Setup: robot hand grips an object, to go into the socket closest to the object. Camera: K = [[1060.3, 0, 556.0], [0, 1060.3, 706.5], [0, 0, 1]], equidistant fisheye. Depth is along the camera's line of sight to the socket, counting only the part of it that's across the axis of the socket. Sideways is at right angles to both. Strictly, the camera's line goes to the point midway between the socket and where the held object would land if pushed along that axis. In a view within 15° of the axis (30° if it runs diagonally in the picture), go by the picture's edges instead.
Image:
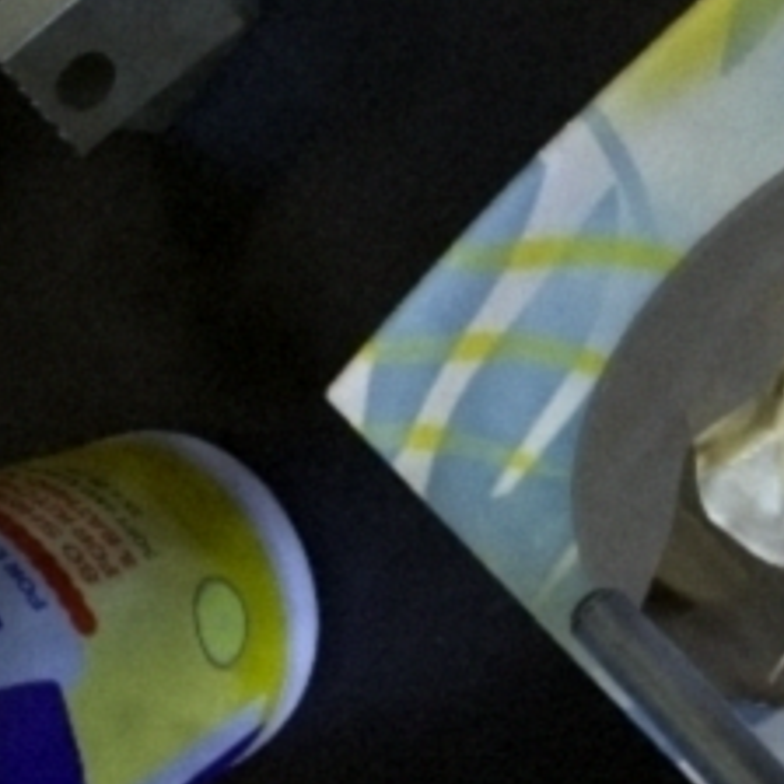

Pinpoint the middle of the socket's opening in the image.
[85, 81]
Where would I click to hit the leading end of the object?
[586, 602]
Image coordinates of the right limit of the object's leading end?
[608, 581]
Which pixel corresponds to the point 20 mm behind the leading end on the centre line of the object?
[682, 706]
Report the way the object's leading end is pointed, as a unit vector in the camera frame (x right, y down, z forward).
[-0.62, -0.71, 0.32]
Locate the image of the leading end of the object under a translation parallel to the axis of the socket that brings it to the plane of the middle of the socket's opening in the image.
[86, 96]
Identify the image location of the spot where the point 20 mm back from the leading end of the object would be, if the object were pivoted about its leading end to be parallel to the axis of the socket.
[683, 706]
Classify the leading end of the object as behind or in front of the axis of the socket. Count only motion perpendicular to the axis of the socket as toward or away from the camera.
behind
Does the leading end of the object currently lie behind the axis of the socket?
yes
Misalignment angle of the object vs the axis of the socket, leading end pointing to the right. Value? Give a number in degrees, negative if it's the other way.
0
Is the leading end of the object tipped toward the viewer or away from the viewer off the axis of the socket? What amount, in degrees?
away, 2°
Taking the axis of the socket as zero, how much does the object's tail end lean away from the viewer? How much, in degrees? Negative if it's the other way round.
-2
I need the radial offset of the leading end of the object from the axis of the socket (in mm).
4.0 mm
